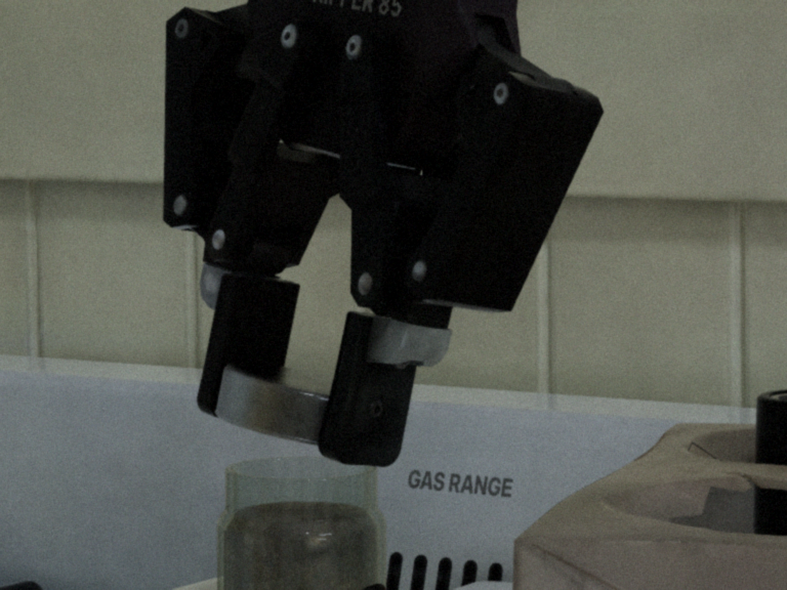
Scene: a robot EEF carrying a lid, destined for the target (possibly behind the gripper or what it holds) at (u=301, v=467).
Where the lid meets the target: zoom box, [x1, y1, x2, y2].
[170, 310, 450, 590]
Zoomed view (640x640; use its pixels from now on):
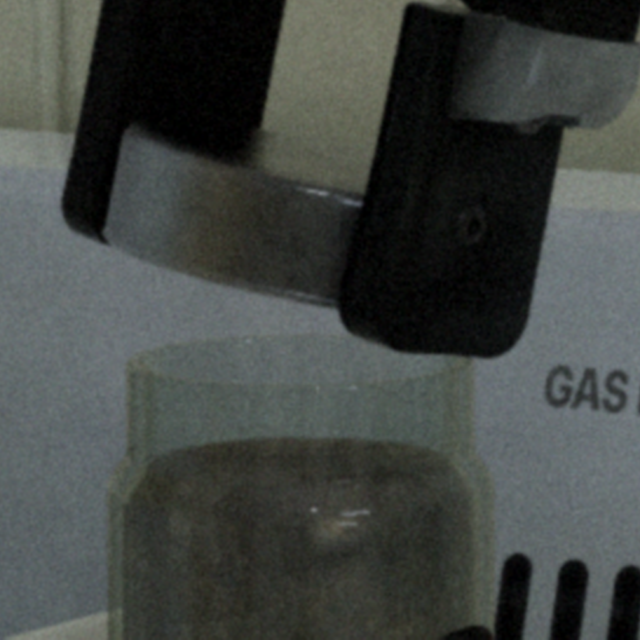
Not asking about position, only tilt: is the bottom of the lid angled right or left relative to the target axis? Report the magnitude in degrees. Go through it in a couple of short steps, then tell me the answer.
Bottom at (299, 275)
10 mm back along its center line: (316, 187)
If it were straight, that would be at (299, 185)
The difference has a component of 17.8 px right
At about 9.01 px/mm, that's 17.8 / 9.01 = 2.0 mm
Its back end leans asin(2.0 / 10) = 12° that way, so its bottom points left
Answer: 12° left
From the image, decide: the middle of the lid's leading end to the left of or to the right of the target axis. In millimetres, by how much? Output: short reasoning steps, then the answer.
Bottom at (299, 275), target at (300, 359)
Gap along the axis ≈ 9.4 mm
Pushed straight on, it lands at (299, 359)
Its miss has a component of 0.6 px left
Scale that way ≈ 8.99 px/mm
Offset = 0.6 / 8.99 = 0.1 mm
Answer: 0.1 mm left
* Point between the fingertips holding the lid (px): (281, 307)
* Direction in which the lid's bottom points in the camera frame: [-0.20, 0.98, 0.08]
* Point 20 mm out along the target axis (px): (299, 181)
